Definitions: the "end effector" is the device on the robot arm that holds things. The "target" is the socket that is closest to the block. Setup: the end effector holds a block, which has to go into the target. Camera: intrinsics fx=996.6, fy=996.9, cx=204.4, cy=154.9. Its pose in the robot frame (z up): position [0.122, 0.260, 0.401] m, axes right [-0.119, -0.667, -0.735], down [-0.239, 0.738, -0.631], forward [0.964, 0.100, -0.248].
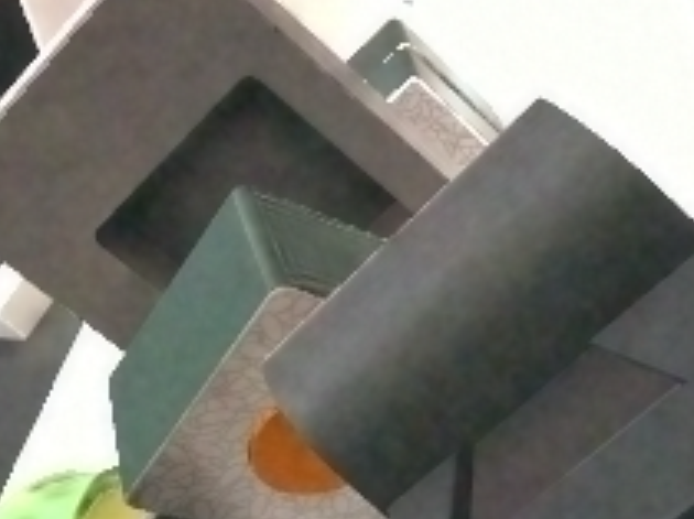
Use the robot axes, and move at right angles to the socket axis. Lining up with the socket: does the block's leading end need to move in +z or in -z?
+z
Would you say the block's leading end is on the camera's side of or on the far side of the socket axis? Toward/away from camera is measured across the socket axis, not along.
Far side
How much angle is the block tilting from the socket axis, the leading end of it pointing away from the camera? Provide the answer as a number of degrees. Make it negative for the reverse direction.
-11
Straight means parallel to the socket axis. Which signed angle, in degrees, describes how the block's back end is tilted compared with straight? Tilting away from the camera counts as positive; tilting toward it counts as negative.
+11°
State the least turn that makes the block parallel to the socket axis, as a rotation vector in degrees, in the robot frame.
[3, 15, -1]
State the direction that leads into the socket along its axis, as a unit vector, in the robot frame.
[0.98, -0.21, 0.00]
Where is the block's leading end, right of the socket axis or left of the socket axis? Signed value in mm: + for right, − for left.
2.4
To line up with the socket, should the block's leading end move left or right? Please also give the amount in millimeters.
2.4 mm left
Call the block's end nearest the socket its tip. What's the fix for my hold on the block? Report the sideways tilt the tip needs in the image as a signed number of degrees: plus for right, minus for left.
11°
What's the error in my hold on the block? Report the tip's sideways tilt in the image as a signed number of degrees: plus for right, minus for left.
-11°
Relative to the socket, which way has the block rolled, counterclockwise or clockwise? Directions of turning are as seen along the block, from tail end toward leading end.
Counterclockwise
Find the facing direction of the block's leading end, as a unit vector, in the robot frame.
[0.95, -0.18, 0.26]
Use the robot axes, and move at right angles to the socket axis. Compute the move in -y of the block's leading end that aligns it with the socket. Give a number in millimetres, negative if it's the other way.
-1.0
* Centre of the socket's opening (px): (255,229)
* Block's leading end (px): (278,321)
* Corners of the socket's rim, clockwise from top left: (248,70), (423,222), (261,370), (89,237)
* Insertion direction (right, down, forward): [0.02, -0.39, 0.92]
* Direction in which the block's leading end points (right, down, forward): [-0.19, -0.52, 0.83]
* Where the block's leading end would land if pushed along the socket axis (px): (271,235)
